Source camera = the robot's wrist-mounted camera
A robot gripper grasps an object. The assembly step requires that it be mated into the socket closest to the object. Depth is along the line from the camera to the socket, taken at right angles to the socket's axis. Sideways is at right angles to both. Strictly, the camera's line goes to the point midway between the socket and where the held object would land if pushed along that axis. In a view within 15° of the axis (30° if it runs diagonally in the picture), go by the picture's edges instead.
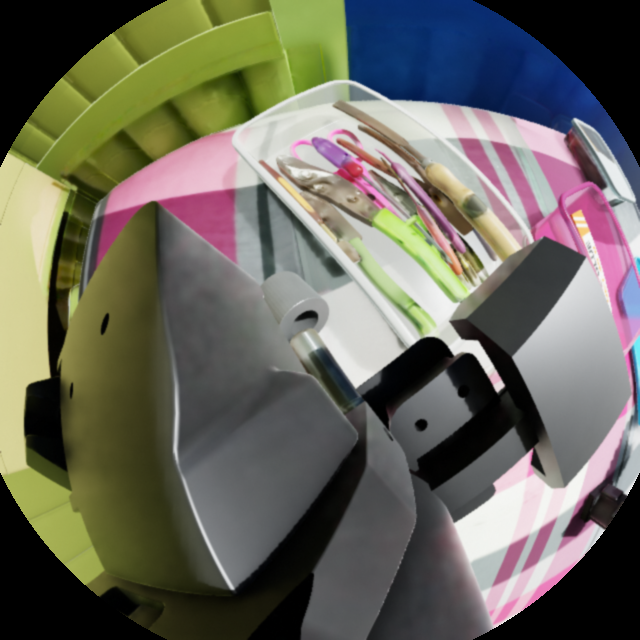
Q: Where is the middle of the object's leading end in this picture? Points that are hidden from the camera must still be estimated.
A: [302, 337]

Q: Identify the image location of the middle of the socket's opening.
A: [305, 323]

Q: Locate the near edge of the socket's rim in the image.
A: [298, 315]

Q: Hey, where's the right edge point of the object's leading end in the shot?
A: [315, 329]

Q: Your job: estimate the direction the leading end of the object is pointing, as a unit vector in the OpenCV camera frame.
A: [-0.50, -0.71, 0.50]

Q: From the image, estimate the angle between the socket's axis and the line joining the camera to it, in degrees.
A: 53 degrees

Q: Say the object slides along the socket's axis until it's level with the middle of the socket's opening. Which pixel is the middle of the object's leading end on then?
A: [300, 335]

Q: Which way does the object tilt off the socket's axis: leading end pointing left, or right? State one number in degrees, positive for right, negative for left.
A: +7

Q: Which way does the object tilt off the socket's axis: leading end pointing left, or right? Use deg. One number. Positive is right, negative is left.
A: +7

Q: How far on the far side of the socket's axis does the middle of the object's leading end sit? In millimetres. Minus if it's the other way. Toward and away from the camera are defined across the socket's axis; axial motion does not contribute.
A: +6.7

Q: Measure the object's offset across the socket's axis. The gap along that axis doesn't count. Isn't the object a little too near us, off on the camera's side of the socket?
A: No

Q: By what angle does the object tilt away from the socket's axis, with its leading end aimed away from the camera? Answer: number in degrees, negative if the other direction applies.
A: -5

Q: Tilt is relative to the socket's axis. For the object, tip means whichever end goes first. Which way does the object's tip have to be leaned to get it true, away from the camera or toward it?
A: Away
